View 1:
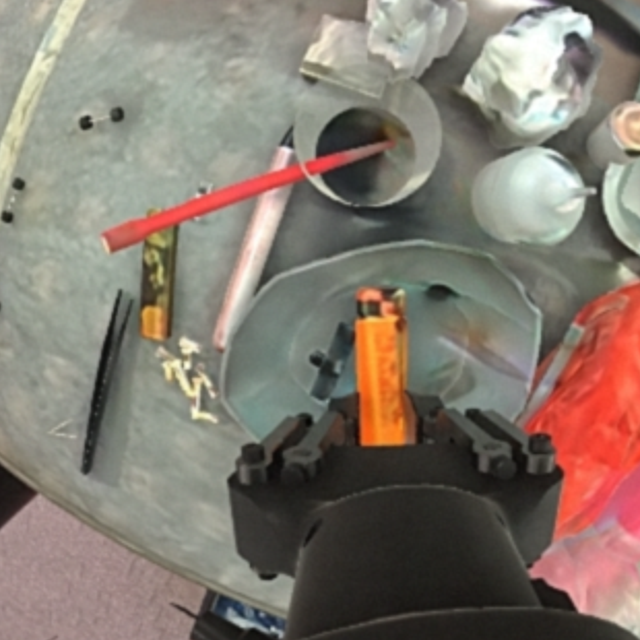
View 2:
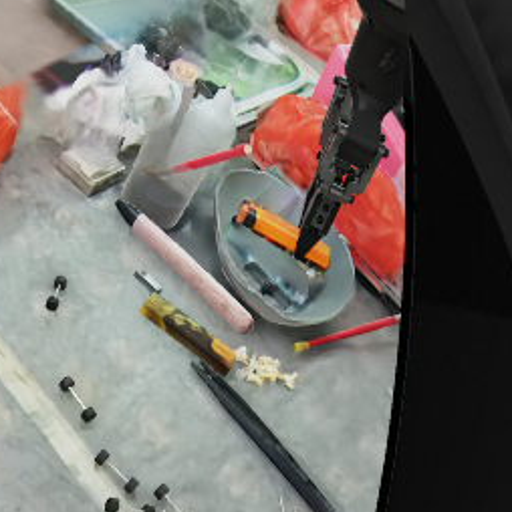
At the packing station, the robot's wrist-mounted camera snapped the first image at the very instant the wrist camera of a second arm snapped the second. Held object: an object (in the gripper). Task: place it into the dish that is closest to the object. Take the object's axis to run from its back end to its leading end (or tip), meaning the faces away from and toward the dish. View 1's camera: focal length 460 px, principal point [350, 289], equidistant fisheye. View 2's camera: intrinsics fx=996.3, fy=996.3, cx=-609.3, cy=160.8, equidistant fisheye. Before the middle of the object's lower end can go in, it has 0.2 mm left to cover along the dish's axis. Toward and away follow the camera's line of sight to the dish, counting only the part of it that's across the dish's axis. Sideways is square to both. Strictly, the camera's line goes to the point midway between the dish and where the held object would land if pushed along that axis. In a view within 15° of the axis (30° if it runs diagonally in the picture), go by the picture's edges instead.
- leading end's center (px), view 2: [281, 240]
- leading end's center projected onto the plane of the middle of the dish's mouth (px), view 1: [381, 368]

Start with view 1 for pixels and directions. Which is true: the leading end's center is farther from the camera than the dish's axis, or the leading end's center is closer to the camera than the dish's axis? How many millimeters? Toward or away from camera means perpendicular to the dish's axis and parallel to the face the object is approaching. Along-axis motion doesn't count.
closer, 1.4 mm
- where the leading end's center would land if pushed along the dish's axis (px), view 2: [281, 240]
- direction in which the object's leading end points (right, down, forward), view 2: [0.04, 0.77, 0.64]
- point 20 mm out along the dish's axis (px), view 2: [295, 220]
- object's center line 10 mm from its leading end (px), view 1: [382, 374]
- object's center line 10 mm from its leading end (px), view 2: [288, 230]
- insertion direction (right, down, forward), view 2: [0.04, 0.78, 0.63]
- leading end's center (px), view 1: [381, 368]
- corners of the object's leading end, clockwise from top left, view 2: [239, 205], [325, 258], [323, 276], [235, 222]
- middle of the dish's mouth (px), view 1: [382, 370]
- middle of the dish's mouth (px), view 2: [283, 241]

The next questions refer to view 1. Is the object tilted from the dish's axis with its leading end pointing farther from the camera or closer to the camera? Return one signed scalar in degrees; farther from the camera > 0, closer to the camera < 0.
0
